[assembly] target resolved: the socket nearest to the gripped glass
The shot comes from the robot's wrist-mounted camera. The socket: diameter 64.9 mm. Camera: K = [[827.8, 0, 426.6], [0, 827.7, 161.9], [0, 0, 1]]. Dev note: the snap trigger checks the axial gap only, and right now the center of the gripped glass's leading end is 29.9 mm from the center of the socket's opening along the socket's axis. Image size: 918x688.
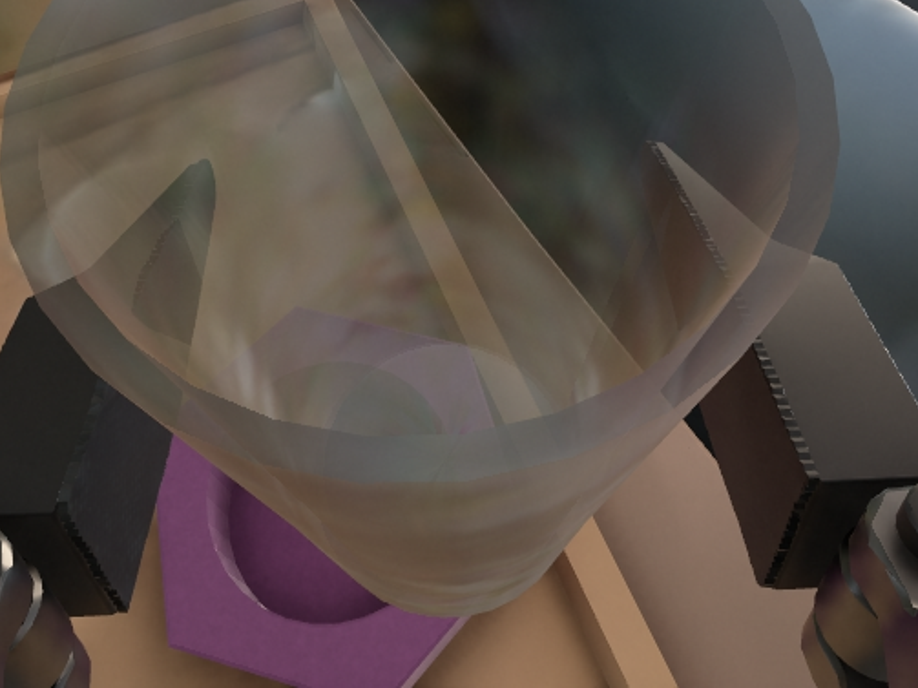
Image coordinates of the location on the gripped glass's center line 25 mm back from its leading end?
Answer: (443, 436)
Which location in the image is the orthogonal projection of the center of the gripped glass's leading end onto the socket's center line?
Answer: (316, 448)
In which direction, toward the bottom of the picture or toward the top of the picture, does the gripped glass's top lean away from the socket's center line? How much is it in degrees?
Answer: 0.9 degrees down
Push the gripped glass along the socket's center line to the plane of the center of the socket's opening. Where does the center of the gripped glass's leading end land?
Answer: (447, 498)
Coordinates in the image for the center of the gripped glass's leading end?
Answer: (445, 467)
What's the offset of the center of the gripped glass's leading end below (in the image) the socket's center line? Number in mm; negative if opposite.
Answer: 4
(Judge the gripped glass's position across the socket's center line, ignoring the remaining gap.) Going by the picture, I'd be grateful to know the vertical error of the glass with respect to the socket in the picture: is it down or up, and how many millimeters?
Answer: Down, 4 mm
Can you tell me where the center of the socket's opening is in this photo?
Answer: (332, 481)
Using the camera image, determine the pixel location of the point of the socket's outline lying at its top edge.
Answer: (339, 361)
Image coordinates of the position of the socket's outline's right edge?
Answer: (457, 480)
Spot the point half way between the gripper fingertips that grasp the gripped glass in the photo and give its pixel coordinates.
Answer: (426, 156)
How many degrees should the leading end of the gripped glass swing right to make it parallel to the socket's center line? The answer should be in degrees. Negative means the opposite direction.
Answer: -0.6
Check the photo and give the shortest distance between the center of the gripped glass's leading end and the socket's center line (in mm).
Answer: 30
